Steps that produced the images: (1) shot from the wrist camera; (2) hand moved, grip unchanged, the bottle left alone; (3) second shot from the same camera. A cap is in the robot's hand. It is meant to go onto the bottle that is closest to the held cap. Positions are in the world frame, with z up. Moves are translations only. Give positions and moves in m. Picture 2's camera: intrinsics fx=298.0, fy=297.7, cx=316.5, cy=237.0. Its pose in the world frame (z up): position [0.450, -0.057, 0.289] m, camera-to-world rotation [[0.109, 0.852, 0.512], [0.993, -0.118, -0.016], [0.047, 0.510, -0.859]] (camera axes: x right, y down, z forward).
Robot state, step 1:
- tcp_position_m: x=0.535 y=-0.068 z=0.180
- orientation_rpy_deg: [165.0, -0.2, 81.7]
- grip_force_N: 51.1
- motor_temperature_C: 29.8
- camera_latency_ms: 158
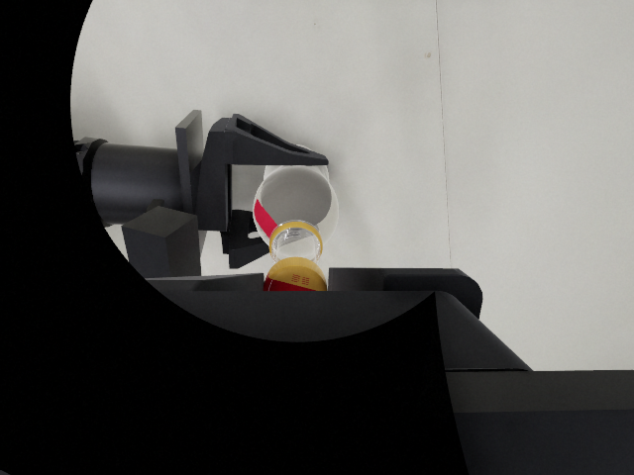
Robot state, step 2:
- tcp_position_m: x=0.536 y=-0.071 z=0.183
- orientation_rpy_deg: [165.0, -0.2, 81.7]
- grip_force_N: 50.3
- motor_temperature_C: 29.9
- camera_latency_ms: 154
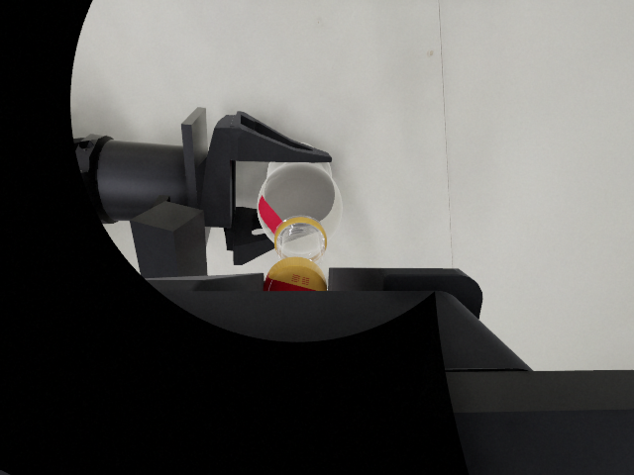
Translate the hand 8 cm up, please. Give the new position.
x=0.536 y=-0.071 z=0.263
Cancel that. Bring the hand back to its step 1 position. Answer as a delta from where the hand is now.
x=-0.001 y=0.003 z=-0.003
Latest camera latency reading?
154 ms
